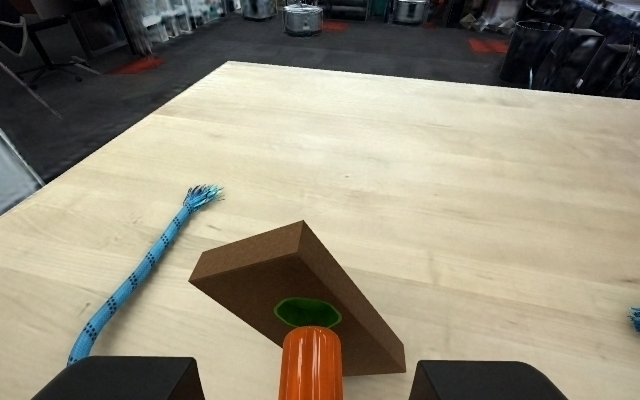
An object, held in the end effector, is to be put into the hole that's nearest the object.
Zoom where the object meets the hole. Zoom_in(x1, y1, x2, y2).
zoom_in(260, 240, 420, 400)
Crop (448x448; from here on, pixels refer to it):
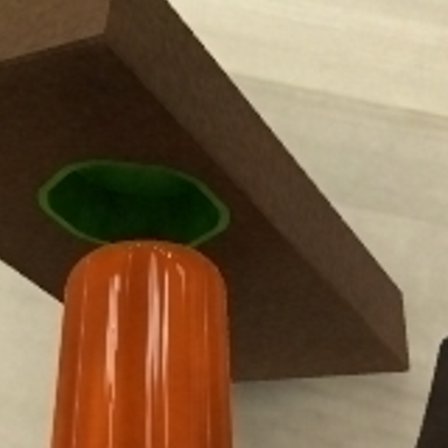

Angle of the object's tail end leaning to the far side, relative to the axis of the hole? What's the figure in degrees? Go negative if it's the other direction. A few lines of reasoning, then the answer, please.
Leading end at (146, 261)
20 mm back along its center line: (143, 381)
If it were straight, that would be at (132, 380)
The difference has a component of 0.6 px to the far side
At about 1.89 px/mm, that's 0.6 / 1.89 = 0.3 mm
Its tail end leans asin(0.3 / 20) = 1° that way, so its leading end points to the near side
Answer: 1

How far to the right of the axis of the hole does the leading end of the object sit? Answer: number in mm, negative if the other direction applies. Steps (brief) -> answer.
Leading end at (146, 261), hole at (133, 209)
Gap along the axis ≈ 9.6 mm
Pushed straight in, it lands at (152, 211)
Its miss has a component of 19.6 px right
Scale that way ≈ 5.1 px/mm
Offset = 19.6 / 5.1 = 3.8 mm
Answer: 3.8

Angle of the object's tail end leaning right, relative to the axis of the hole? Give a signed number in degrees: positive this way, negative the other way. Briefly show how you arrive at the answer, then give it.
Leading end at (146, 261)
20 mm back along its center line: (143, 381)
If it were straight, that would be at (132, 380)
The difference has a component of 11.4 px right
At about 5.9 px/mm, that's 11.4 / 5.9 = 1.9 mm
Its tail end leans asin(1.9 / 20) = 5° that way, so its leading end points left
Answer: 5
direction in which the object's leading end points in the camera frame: [0.01, -0.69, 0.72]
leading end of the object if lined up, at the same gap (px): (126, 258)
